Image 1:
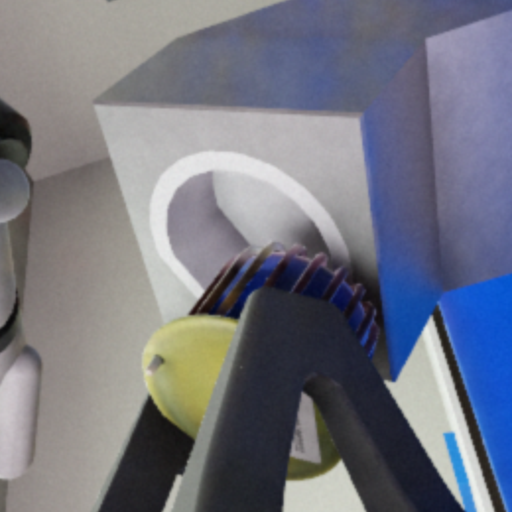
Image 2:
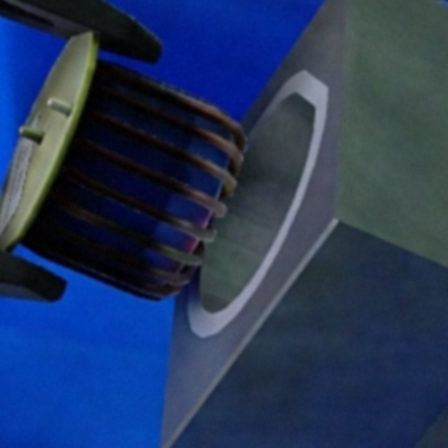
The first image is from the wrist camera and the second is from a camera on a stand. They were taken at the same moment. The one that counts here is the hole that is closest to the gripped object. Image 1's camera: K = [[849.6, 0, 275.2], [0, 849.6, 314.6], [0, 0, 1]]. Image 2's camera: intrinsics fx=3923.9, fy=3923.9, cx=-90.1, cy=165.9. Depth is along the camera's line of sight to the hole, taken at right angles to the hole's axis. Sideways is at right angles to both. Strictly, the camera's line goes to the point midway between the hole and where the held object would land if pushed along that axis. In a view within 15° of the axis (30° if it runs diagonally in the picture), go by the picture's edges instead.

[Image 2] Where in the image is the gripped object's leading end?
(209, 210)

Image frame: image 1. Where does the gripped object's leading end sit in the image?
(303, 302)

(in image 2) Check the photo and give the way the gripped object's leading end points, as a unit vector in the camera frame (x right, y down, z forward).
[0.92, 0.38, 0.14]

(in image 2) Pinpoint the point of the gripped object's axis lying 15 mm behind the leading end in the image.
(113, 170)

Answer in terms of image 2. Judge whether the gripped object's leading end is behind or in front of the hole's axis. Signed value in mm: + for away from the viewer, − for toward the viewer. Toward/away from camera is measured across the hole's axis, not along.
13

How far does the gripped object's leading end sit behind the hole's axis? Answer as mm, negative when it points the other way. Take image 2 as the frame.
13

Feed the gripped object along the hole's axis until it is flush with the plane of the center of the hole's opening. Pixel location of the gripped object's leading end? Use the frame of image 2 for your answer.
(222, 215)

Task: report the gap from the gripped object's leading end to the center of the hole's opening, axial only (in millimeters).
2

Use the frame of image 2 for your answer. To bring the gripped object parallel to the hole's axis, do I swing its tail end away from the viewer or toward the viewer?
Toward

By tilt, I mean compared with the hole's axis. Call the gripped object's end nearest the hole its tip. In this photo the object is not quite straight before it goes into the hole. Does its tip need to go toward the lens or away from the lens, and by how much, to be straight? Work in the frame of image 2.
Away from the lens, 3°

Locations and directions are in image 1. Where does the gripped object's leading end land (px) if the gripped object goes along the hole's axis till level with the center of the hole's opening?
(308, 295)

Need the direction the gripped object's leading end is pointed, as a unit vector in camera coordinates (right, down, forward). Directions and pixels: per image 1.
[0.40, -0.63, 0.66]

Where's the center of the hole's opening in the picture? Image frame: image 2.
(256, 199)

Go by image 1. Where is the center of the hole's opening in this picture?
(247, 254)

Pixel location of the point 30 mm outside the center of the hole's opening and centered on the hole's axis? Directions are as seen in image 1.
(159, 359)

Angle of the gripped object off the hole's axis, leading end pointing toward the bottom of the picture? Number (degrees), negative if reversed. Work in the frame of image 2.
-1
